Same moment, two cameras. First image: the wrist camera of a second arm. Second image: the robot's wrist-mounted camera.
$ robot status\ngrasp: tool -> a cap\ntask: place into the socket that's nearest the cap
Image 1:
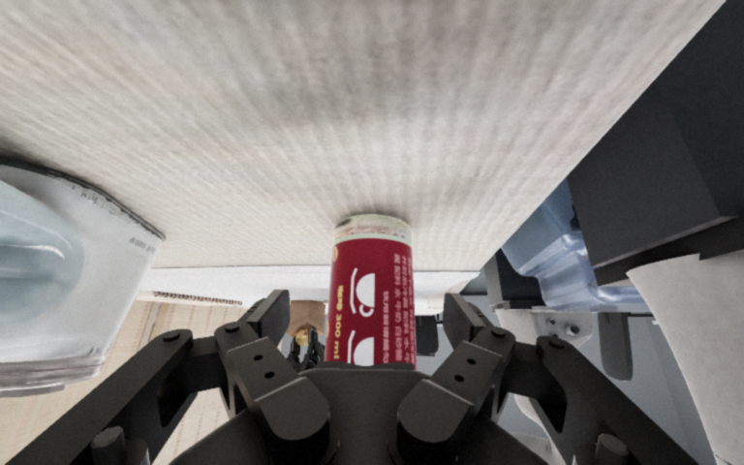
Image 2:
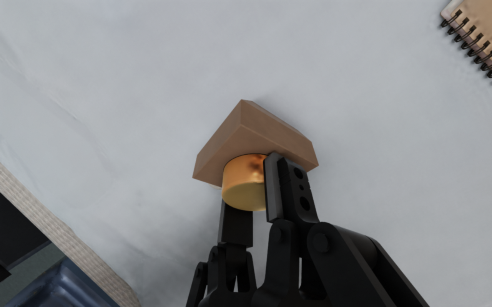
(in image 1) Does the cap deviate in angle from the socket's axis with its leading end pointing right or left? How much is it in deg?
Left, 0.8 degrees
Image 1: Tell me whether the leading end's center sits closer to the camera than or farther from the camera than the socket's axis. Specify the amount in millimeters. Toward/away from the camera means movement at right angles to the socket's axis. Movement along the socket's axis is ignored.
0 mm
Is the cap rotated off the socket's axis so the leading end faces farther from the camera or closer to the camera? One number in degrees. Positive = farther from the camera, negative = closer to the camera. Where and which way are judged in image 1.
-0.9
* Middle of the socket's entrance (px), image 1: [305, 333]
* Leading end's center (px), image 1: [305, 333]
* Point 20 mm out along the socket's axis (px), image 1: [304, 341]
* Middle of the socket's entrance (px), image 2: [254, 172]
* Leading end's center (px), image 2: [254, 173]
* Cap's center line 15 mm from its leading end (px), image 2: [254, 193]
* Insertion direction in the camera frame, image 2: [0.00, -0.77, 0.64]
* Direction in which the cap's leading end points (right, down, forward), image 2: [0.02, -0.76, 0.65]
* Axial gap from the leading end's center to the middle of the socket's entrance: 0 mm
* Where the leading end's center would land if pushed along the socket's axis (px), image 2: [254, 172]
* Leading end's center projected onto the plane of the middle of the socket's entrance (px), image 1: [305, 333]
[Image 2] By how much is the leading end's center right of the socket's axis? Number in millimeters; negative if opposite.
0
